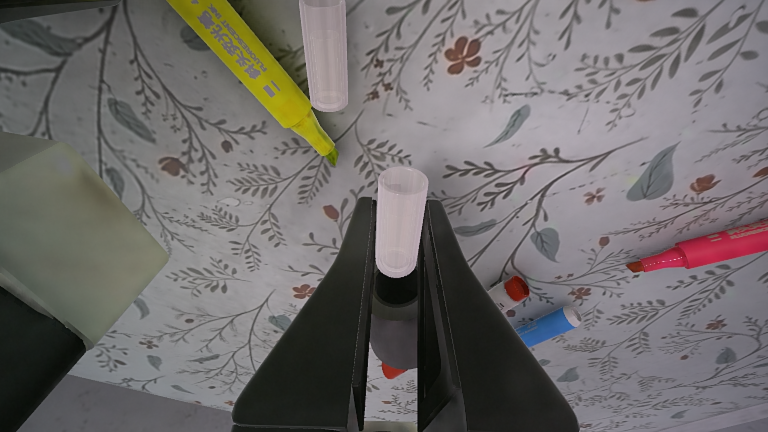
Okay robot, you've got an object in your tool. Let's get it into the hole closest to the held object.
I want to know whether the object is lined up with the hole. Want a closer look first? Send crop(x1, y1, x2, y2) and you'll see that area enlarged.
crop(290, 160, 490, 360)
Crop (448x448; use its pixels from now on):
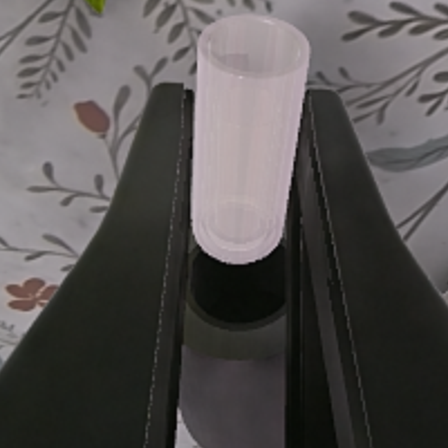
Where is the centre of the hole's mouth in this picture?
(242, 276)
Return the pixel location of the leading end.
(236, 229)
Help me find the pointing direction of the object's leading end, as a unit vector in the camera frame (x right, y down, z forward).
[-0.04, 0.76, 0.65]
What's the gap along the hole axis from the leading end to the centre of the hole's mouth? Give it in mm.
12.5 mm
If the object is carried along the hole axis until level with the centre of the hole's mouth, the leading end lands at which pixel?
(243, 275)
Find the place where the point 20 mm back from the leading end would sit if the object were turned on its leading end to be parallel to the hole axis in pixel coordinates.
(224, 144)
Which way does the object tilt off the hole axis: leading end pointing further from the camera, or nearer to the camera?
nearer
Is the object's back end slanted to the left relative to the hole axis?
no
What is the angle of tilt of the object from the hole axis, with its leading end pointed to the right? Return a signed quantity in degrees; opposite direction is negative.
-9
